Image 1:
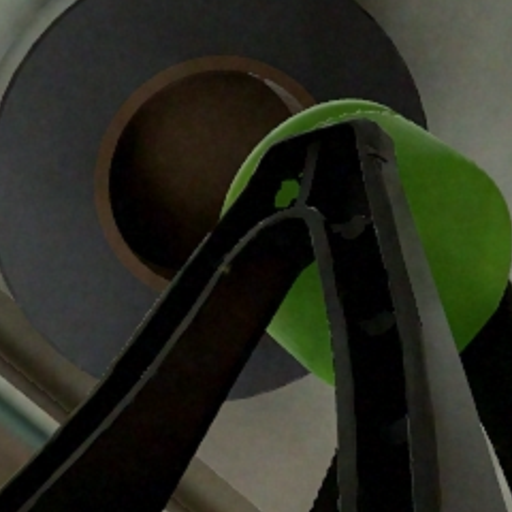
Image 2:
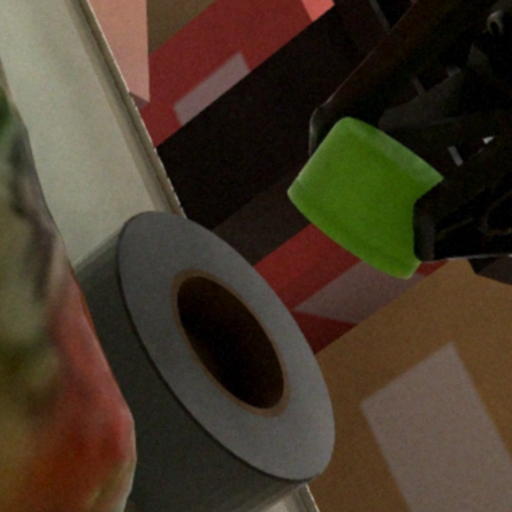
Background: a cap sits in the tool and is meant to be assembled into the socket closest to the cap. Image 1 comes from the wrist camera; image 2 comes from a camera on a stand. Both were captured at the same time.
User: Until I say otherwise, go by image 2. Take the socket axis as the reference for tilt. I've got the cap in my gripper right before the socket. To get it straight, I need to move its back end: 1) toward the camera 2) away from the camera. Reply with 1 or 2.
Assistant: 1
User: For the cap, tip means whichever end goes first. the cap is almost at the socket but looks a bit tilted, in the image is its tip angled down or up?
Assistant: its tip is angled down.
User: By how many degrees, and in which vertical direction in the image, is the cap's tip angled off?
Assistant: 18° down
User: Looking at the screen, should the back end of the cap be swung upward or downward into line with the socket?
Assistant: downward
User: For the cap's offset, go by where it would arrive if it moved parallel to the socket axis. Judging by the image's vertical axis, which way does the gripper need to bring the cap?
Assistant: Down
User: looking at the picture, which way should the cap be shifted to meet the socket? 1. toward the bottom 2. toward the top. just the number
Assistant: 1
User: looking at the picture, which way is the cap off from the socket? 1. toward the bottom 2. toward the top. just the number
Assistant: 2
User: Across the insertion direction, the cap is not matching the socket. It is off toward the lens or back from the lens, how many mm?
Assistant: Toward the lens, 3 mm.
